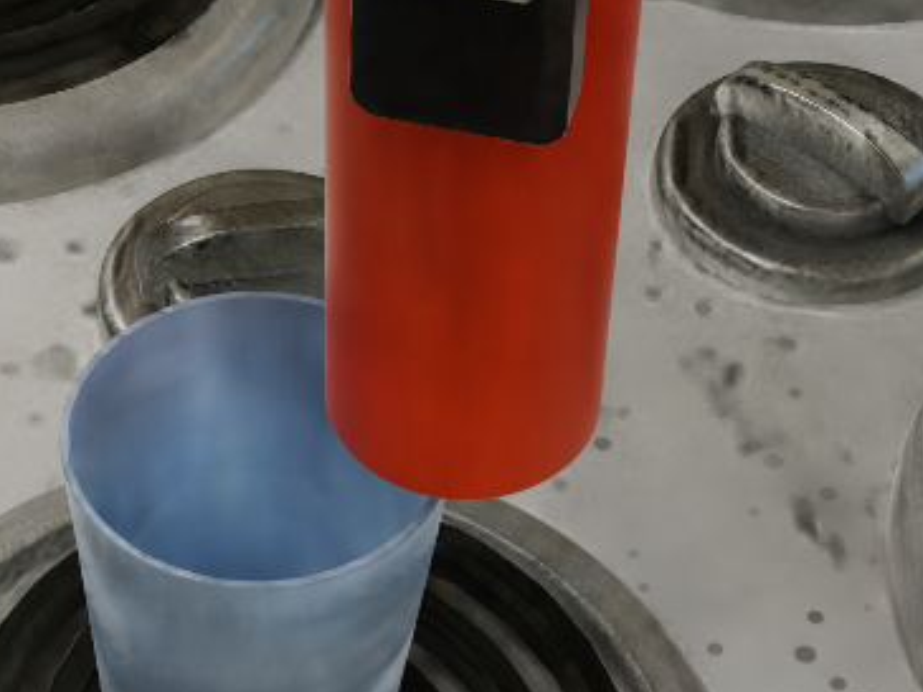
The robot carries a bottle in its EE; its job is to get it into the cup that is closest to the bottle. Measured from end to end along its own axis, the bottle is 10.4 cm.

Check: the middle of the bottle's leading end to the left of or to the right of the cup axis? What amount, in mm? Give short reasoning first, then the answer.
Lower end at (462, 403), cup at (257, 435)
Gap along the axis ≈ 5.0 mm
Pushed straight in, it lands at (460, 431)
Its miss has a component of 202.7 px right
Scale that way ≈ 8.2 px/mm
Offset = 202.7 / 8.2 = 24.7 mm
So: Right, 24.7 mm
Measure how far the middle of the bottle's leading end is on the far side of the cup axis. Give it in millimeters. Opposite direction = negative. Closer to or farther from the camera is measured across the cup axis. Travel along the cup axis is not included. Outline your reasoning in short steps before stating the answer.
Lower end at (462, 403), cup at (257, 435)
Gap along the axis ≈ 5.0 mm
Pushed straight in, it lands at (460, 431)
Its miss has a component of 10.4 px to the far side
Scale that way ≈ 6.15 px/mm
Offset = 10.4 / 6.15 = 1.7 mm
So: +1.7
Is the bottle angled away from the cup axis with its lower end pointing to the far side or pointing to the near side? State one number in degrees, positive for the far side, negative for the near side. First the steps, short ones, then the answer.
If it were straight, the bottle would be seen about 42° from end-on
It's seen about 43° from end-on
Its top leans 43 - 42 = 1° to the far side, so its lower end points to the near side
So: -1
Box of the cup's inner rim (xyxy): [70, 299, 446, 580]
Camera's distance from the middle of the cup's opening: 40.1 cm
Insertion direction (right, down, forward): [0.02, 0.66, 0.75]
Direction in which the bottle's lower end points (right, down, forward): [0.03, 0.68, 0.74]
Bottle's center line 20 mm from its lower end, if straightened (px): (469, 289)
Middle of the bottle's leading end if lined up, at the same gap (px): (257, 407)
